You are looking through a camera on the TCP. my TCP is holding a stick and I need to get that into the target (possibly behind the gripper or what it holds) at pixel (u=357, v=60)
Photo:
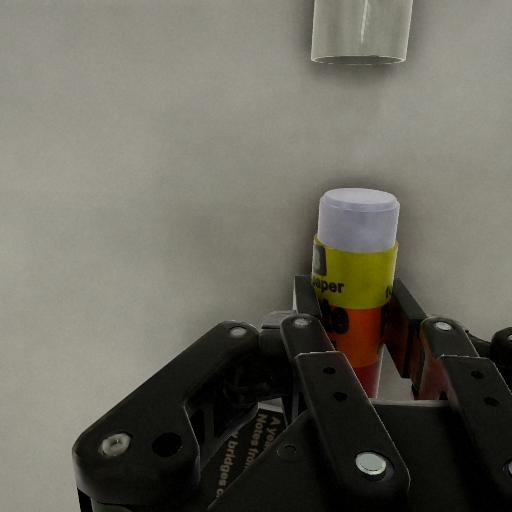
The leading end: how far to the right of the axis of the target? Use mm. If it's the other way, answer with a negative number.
5

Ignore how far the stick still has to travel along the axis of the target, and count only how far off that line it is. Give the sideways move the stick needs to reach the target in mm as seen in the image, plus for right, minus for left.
-5 mm

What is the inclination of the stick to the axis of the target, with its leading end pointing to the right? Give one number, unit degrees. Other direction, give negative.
0

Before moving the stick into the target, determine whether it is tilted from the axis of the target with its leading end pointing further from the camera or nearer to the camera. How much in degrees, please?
Nearer, 2°

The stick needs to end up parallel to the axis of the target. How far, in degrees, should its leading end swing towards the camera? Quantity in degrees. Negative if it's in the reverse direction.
-2

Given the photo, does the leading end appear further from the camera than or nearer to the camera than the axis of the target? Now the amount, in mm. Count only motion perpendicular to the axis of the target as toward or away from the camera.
Hard to tell from this view: somewhere between 4 mm nearer and 10 mm further. A closer look or another angle would help.
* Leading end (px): (359, 195)
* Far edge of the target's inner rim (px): (357, 64)
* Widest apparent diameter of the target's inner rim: 88 px
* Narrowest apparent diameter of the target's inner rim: 9 px
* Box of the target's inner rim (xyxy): [314, 55, 401, 64]
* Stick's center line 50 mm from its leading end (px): (347, 322)
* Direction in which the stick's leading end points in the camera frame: [0.01, -0.93, -0.37]
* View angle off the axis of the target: 85°
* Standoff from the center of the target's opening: 42 mm
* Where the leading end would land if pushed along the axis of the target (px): (374, 59)
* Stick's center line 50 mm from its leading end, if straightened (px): (346, 325)
